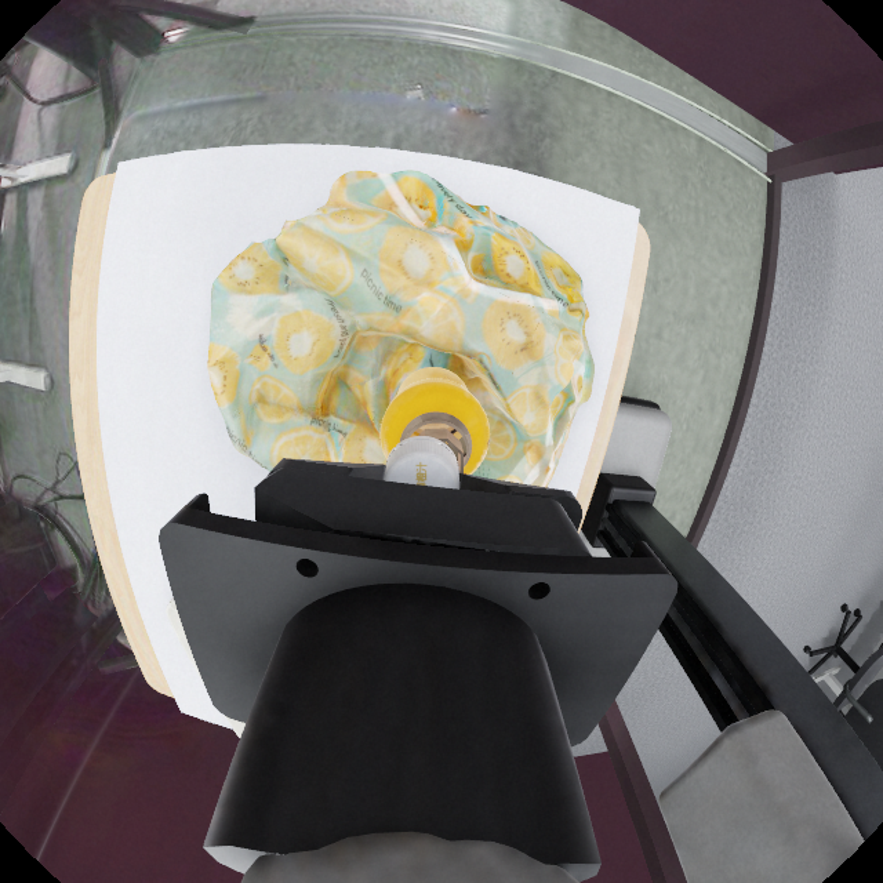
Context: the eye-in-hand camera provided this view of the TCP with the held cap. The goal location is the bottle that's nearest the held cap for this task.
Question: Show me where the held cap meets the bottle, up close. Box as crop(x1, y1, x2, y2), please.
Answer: crop(350, 420, 490, 560)
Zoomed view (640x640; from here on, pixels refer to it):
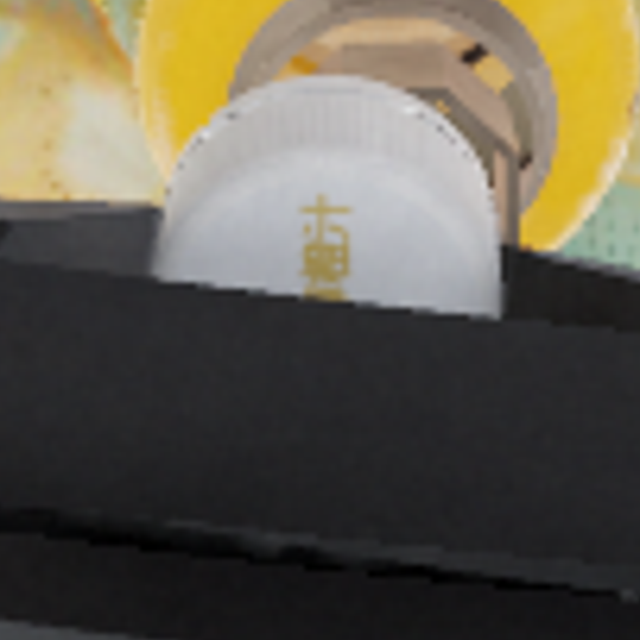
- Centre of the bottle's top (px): (396, 205)
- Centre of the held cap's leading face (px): (328, 229)
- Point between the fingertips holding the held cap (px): (322, 292)
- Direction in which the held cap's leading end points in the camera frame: [-0.03, -0.34, 0.94]
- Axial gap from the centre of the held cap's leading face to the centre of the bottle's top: 7.3 mm
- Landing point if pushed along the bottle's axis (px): (328, 200)
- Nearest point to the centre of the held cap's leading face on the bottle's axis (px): (398, 234)
